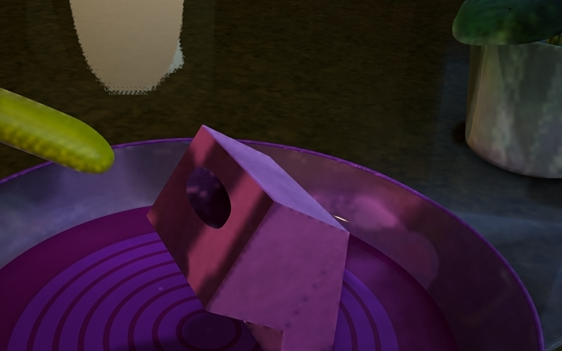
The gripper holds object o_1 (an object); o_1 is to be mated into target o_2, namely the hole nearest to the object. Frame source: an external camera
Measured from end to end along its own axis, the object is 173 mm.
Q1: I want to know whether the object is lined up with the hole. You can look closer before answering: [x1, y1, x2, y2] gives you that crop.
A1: [0, 41, 310, 351]
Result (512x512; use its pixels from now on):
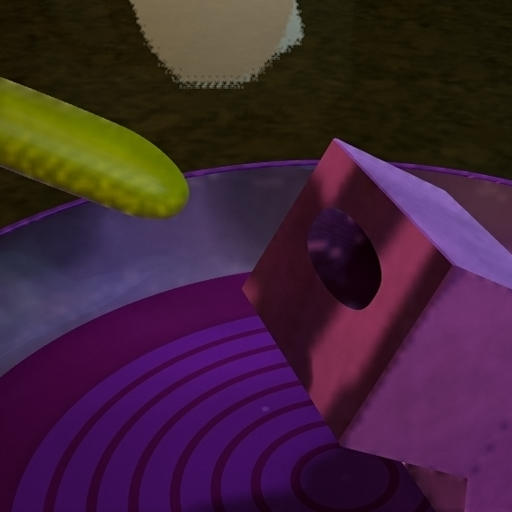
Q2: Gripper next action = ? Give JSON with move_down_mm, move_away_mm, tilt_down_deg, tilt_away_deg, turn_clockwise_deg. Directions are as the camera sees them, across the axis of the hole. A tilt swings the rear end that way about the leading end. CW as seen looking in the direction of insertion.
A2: {"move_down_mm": 0.4, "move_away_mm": -7.4, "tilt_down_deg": 0, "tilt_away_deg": 0, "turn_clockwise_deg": 0}
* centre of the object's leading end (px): (182, 191)
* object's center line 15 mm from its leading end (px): (92, 156)
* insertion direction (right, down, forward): [0.70, 0.32, 0.63]
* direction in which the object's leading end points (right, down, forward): [0.70, 0.32, 0.64]
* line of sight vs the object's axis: 64°
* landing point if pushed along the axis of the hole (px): (320, 245)
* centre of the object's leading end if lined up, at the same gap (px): (202, 201)
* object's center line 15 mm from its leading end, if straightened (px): (92, 155)
